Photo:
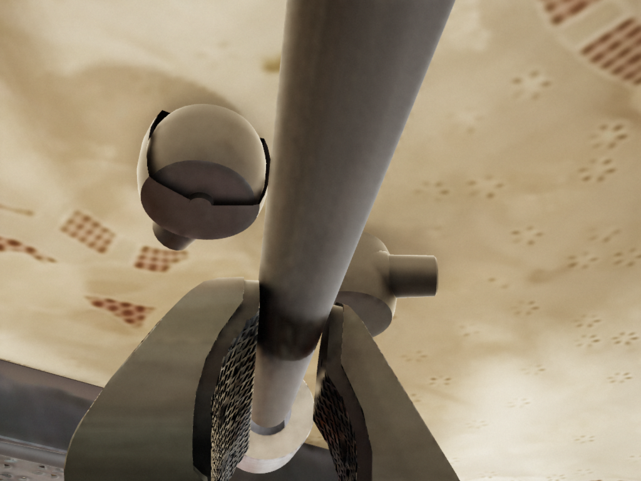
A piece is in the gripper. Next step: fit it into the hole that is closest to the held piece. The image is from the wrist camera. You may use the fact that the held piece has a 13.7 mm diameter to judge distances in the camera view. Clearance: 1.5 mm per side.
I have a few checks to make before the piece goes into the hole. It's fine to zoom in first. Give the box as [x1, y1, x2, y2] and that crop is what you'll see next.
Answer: [180, 340, 300, 460]
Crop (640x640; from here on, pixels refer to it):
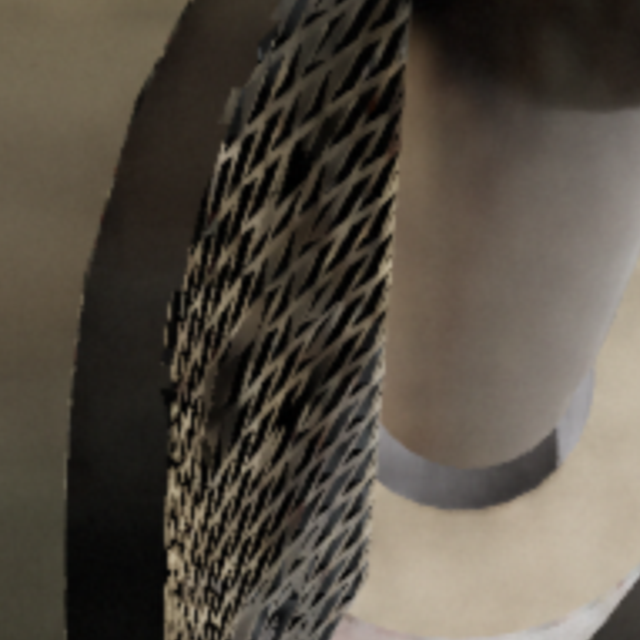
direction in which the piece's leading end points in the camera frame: [-0.11, 0.40, 0.91]
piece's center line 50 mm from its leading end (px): (520, 150)
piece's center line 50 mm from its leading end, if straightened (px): (536, 160)
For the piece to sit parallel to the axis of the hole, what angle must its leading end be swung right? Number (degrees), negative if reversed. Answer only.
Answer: -1
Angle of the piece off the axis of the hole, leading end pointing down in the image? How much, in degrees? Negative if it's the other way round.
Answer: +1
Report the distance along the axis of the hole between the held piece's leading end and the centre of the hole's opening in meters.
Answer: Hard to tell when looking along the axis: probably 0.0100 to 0.0370 m. A look from the side would help.
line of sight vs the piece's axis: 11°
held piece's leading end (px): (469, 357)
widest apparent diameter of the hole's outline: 271 px
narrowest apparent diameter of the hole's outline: 266 px
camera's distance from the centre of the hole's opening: 25.4 cm
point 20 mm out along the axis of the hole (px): (482, 312)
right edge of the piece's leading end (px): (580, 359)
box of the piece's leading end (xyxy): [358, 247, 580, 469]
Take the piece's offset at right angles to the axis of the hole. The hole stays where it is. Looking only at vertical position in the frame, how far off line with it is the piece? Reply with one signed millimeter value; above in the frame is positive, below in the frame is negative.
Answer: -2.5 mm
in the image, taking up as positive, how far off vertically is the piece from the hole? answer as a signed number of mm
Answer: -2.5 mm
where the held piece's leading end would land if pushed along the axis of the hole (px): (450, 414)
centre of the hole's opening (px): (461, 373)
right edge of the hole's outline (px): (595, 376)
